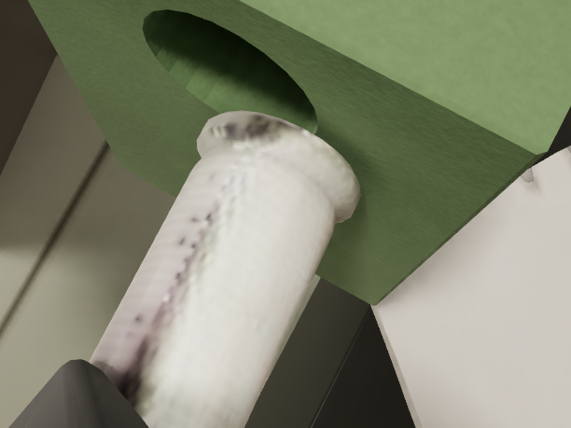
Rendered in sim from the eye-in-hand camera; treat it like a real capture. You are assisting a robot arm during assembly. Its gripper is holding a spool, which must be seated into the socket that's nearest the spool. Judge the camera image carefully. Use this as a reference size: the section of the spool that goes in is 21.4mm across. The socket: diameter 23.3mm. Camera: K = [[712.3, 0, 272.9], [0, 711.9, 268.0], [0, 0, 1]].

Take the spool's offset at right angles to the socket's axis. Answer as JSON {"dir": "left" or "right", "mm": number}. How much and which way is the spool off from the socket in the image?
{"dir": "right", "mm": 10.5}

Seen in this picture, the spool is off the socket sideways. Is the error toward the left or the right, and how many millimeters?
Toward the right, 10.5 mm

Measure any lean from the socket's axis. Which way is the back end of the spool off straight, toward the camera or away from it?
Toward the camera, by 6°.

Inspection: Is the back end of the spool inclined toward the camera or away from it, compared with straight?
The back end is inclined 6° toward the camera.

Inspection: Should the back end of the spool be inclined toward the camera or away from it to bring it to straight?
The back end should be inclined 6° away from the camera.

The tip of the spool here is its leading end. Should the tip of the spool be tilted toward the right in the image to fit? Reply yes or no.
yes

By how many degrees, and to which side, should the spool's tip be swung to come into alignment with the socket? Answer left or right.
4 degrees, right

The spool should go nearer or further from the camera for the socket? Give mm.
Nearer, 6.3 mm.
